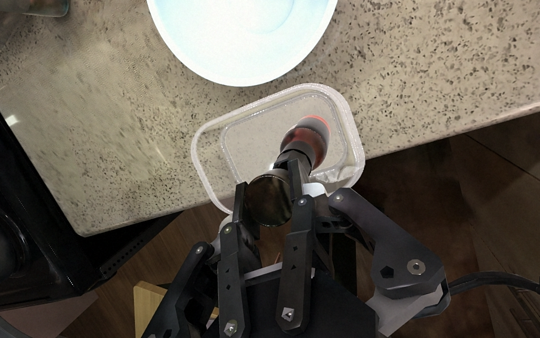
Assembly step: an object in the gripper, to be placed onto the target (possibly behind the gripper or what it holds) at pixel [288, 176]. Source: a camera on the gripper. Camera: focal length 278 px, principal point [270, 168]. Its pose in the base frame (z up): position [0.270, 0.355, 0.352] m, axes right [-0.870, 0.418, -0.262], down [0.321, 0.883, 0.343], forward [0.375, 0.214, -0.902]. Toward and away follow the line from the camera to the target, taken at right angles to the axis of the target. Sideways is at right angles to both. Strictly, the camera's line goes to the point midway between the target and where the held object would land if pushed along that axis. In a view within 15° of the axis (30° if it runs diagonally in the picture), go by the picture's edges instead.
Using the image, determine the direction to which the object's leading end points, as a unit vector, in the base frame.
[0.09, 0.20, -0.98]

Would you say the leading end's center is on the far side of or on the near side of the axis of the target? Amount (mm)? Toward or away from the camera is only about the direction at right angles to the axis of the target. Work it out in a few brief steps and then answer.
Leading end at [279, 192], target at [288, 176]
Gap along the axis ≈ 17.8 mm
Pushed straight on, it lands at [284, 182]
Its miss has a component of 7.0 px to the far side
Scale that way ≈ 1.2 px/mm
Offset = 7.0 / 1.2 = 5.8 mm
Final answer: Far side, 5.8 mm

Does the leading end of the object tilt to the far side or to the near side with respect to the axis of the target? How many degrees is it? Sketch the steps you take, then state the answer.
Leading end at [279, 192]
20 mm back along its center line: [271, 199]
If it were straight, that would be at [271, 205]
The difference has a component of 5.3 px to the near side
At about 1.36 px/mm, that's 5.3 / 1.36 = 3.9 mm
Its rear end leans asin(3.9 / 20) = 11° that way, so its leading end points to the far side
Final answer: Far side, 11°

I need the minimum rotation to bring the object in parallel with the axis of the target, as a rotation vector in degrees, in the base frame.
[-11, 5, 0]

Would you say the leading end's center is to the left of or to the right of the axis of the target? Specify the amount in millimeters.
Left, 0.2 mm

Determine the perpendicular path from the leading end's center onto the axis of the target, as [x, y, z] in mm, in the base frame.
[-4.7, -3.5, 0.0]

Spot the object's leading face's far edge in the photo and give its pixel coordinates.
[267, 212]

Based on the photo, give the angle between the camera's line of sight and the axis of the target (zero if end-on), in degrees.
25°

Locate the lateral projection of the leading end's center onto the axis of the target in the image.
[282, 186]

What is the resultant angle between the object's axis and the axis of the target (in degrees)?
12°
